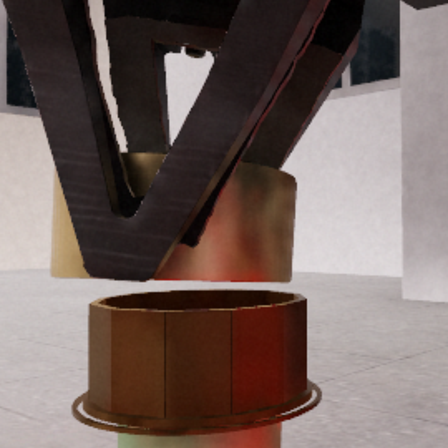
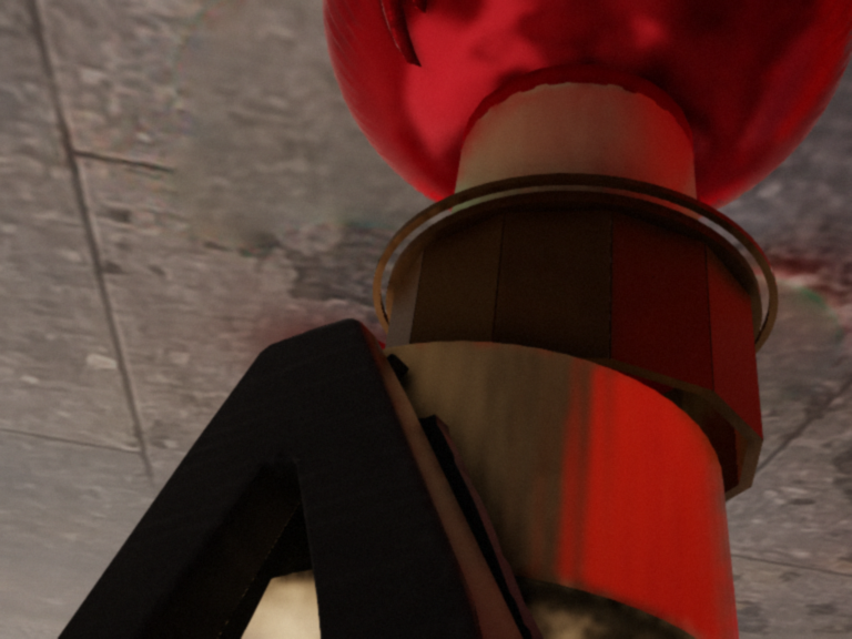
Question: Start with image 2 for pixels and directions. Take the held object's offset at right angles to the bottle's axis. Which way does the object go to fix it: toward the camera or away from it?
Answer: Away from the camera, 0.9 mm.
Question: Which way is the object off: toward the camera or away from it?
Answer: Toward the camera, 0.9 mm.
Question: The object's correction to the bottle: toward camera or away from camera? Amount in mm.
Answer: Away from camera, 0.9 mm.
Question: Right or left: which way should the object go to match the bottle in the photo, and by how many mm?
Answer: Right, 7.3 mm
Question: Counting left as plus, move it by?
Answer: -7.3 mm
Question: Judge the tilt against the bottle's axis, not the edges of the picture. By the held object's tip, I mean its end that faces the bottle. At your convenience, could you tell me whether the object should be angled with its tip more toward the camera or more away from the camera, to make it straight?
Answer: Toward
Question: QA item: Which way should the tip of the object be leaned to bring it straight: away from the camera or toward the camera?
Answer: The tip should be leaned 5° toward the camera.
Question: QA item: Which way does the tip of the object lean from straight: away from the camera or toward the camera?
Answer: The tip leans 5° away from the camera.
